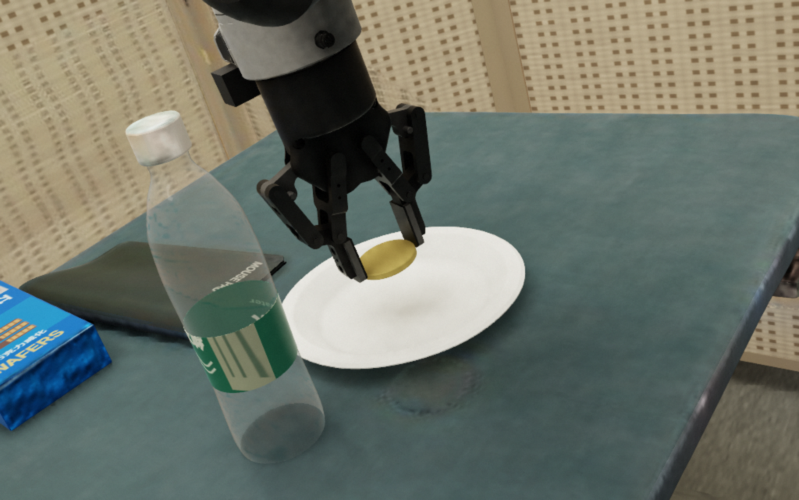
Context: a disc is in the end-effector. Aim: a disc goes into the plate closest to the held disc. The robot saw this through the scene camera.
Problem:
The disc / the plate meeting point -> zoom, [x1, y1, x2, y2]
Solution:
[180, 60, 620, 500]
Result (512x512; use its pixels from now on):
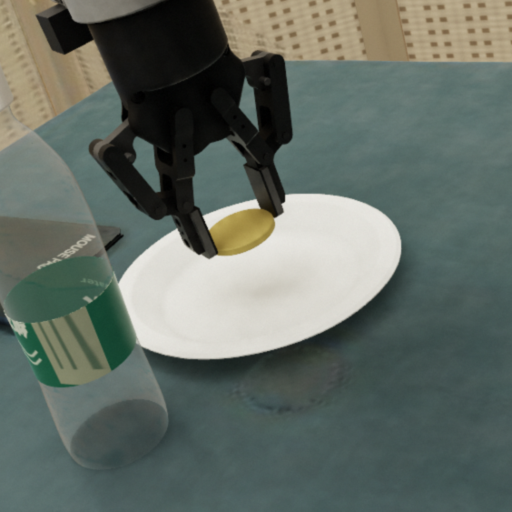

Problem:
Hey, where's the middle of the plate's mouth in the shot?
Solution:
(253, 263)

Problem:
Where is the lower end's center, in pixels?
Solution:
(241, 235)

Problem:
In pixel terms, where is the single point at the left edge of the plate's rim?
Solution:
(131, 299)

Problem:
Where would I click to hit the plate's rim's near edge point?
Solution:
(273, 332)

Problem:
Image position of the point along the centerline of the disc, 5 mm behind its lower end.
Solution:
(238, 229)

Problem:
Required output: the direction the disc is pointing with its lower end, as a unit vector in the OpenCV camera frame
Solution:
[0.33, 0.83, 0.46]

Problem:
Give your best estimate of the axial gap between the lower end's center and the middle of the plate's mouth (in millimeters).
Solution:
28 mm

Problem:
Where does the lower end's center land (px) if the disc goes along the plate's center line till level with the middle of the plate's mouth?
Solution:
(251, 270)

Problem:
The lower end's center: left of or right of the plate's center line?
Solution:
Left

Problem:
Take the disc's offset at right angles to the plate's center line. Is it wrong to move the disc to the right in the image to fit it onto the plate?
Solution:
No

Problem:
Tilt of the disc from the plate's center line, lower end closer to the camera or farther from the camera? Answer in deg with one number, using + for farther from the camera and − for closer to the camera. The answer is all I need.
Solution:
0.0

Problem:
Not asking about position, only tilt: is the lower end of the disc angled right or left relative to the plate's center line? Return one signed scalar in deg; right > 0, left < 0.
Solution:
5.7

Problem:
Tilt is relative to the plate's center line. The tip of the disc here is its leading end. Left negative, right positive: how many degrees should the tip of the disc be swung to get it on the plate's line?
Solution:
-5.7°

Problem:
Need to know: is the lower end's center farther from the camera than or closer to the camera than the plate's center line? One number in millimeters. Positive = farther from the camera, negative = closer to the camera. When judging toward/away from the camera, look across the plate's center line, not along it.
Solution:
-8

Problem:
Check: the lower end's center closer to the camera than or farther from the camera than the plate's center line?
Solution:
Closer
